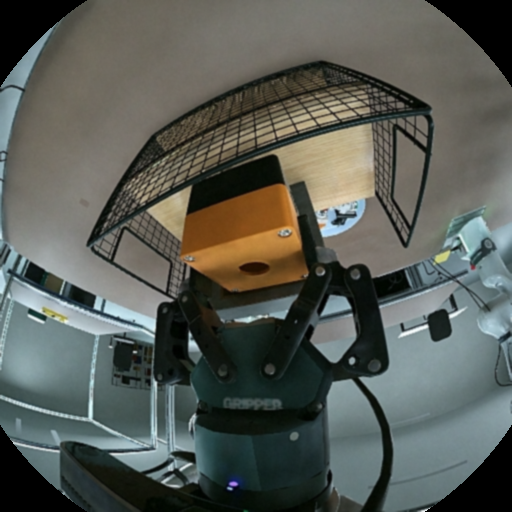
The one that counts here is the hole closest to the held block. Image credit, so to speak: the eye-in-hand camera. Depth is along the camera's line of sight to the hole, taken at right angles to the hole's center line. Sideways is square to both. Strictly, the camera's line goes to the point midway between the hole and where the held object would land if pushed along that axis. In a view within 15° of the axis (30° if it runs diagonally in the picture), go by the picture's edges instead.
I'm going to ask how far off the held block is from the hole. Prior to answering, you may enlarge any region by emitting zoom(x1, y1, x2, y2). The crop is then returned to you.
zoom(150, 110, 370, 330)
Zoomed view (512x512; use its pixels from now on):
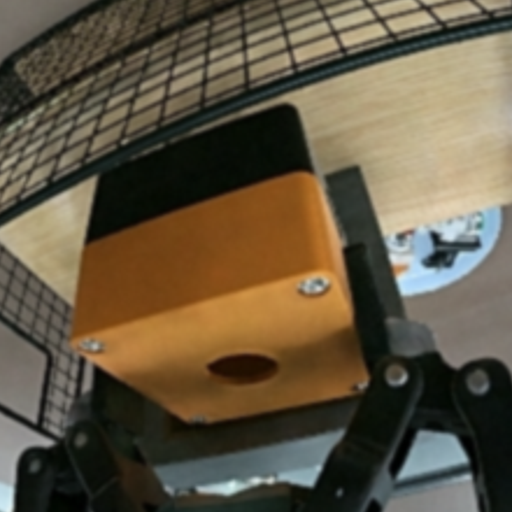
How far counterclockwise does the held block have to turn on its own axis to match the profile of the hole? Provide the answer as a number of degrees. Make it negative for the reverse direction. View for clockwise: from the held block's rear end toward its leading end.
0.9
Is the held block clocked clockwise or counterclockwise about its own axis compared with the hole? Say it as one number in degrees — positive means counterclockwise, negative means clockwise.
-0.9
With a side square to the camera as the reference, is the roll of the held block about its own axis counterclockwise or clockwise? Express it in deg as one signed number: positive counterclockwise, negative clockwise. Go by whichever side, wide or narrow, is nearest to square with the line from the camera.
-25.8
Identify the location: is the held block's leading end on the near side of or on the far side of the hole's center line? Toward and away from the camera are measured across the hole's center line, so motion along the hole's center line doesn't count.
near side
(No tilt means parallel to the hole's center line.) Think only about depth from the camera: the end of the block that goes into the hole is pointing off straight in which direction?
Away from the camera
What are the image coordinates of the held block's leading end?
[274, 332]
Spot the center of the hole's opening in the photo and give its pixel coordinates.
[254, 337]
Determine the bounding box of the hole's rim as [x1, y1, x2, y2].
[170, 248, 360, 434]
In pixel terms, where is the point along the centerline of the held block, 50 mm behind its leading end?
[222, 260]
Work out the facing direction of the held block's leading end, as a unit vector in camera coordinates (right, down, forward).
[0.36, 0.43, 0.83]
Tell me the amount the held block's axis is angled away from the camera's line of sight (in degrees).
32.6°
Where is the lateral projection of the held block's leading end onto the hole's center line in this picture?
[249, 331]
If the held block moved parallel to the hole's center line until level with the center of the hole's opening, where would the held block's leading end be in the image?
[278, 339]
